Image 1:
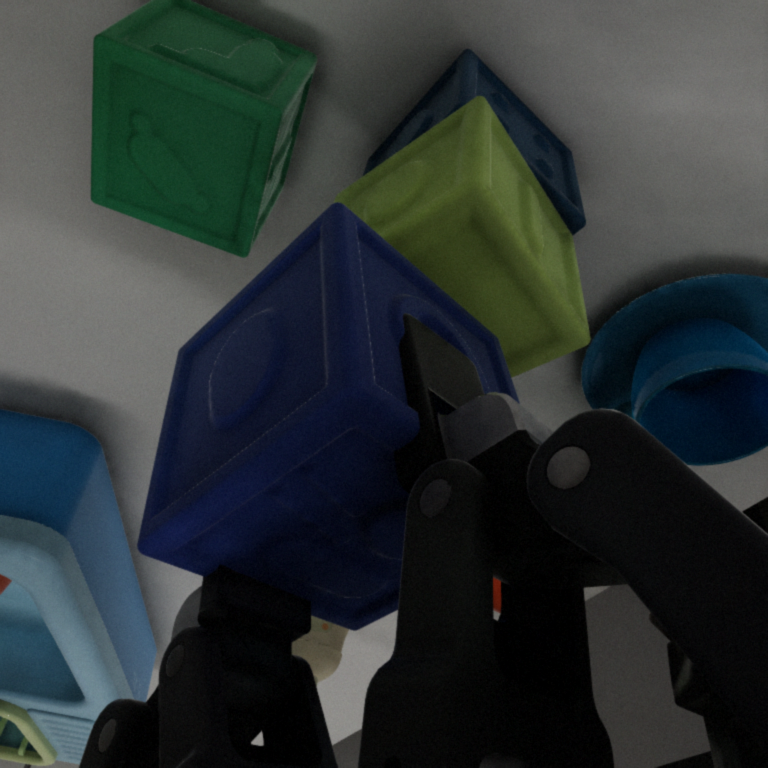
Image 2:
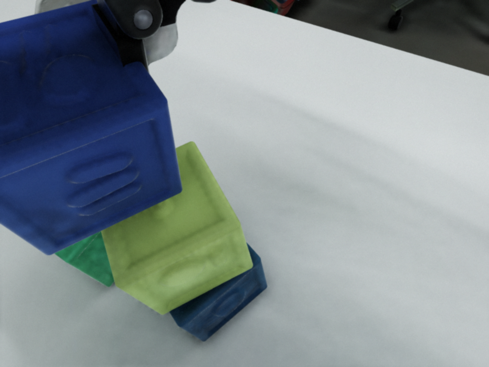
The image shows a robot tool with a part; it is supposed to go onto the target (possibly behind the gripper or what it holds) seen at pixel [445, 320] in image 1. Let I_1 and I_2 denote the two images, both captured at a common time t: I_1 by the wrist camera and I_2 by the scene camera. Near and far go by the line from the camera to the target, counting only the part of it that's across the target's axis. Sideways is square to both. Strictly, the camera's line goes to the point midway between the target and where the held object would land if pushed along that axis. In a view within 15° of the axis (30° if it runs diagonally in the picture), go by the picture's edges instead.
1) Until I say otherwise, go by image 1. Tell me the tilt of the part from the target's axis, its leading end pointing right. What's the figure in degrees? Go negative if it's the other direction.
-12
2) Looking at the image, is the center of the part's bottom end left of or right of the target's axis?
left
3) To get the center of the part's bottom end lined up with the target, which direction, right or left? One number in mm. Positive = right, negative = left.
24.1
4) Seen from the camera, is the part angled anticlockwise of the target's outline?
Yes
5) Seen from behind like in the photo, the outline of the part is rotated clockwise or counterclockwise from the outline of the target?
counterclockwise
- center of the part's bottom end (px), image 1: (340, 342)
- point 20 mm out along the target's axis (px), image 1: (440, 373)
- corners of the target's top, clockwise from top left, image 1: (297, 294), (479, 179), (593, 345), (420, 420)
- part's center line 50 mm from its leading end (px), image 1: (348, 525)
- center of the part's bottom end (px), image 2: (95, 172)
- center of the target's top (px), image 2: (158, 203)
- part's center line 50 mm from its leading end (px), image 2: (38, 78)
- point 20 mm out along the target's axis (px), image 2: (141, 177)
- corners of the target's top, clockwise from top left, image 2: (87, 185), (193, 138), (241, 223), (114, 288)
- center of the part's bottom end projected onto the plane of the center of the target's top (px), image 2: (112, 191)
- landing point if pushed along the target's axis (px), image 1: (351, 303)
